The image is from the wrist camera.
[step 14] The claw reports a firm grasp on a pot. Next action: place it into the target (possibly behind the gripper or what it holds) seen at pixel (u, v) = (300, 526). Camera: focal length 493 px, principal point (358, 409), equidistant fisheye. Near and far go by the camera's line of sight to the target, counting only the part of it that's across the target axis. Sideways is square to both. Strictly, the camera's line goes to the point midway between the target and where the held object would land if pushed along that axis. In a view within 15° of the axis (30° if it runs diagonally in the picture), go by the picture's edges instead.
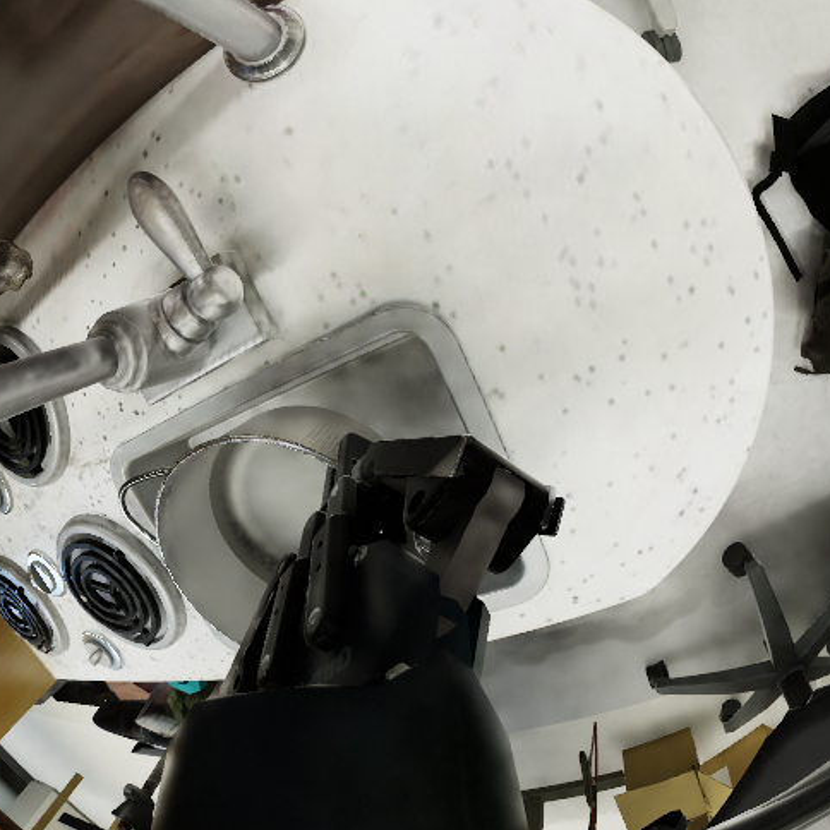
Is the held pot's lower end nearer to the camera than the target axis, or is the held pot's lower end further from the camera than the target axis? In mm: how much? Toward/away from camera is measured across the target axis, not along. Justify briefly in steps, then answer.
Leading end at (318, 503), target at (300, 526)
Gap along the axis ≈ 8.9 mm
Pushed straight in, it lands at (323, 495)
Its miss has a component of 38.1 px nearer to the camera
Scale that way ≈ 1.38 px/mm
Offset = 38.1 / 1.38 = 27.6 mm
Answer: nearer, 27.6 mm
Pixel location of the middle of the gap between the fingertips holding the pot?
(361, 455)
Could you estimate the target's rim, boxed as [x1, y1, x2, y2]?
[116, 320, 530, 643]
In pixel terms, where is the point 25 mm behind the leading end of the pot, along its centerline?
(302, 527)
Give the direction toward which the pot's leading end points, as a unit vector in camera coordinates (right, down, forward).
[0.25, -0.33, 0.91]
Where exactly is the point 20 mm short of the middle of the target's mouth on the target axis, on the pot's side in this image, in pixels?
(287, 544)
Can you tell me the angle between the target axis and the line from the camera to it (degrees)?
39 degrees
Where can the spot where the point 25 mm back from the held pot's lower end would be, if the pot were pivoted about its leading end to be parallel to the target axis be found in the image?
(302, 527)
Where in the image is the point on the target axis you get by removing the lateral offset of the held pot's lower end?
(295, 533)
